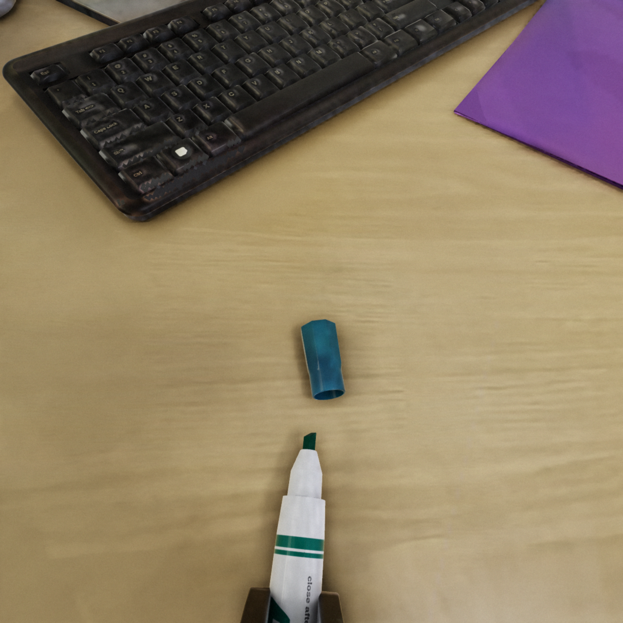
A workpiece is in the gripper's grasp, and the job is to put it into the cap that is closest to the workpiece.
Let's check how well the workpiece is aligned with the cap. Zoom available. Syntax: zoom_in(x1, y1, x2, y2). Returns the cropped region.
zoom_in(210, 380, 350, 520)
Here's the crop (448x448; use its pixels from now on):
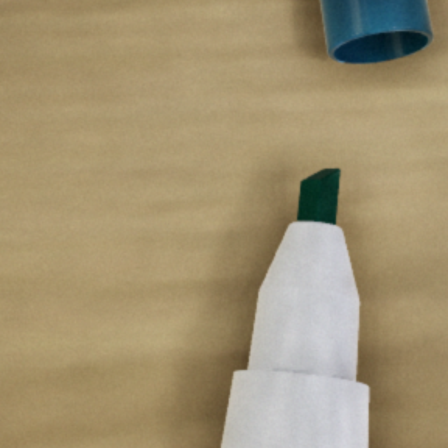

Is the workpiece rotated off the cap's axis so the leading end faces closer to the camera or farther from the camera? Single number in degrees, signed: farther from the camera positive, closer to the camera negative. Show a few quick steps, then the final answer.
If it were straight, the workpiece would be seen about 78° from end-on
It's seen about 77° from end-on
Its back end leans 78 - 77 = 1° closer to the camera, so its leading end points farther from the camera
Answer: 1

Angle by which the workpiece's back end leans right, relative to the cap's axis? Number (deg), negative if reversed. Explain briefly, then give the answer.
Leading end at x=325, y=165
30 mm back along its center line: x=300, y=433
If it were straight, that would be at x=362, y=432
The difference has a component of 61.5 px left
At about 8.8 px/mm, that's 61.5 / 8.8 = 7.0 mm
Its back end leans asin(7.0 / 30) = 13° that way, so its leading end points right
Answer: -13

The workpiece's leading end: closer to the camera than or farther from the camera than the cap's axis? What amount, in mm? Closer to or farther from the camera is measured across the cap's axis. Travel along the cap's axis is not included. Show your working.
Leading end at x=325, y=165, cap at x=381, y=47
Gap along the axis ≈ 15.7 mm
Pushed straight in, it lands at x=308, y=44
Its miss has a component of 14.1 px closer to the camera
Scale that way ≈ 2.24 px/mm
Offset = 14.1 / 2.24 = 6.3 mm
Answer: Closer, 6.3 mm

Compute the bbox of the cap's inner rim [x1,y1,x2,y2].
[333, 31, 428, 62]

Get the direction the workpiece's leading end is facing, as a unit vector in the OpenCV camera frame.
[0.10, -0.86, 0.49]

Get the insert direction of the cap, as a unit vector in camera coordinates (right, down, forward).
[-0.14, -0.87, 0.48]

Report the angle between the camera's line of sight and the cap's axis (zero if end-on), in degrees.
73°

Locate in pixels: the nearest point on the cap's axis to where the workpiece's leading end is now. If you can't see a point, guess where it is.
x=400, y=164
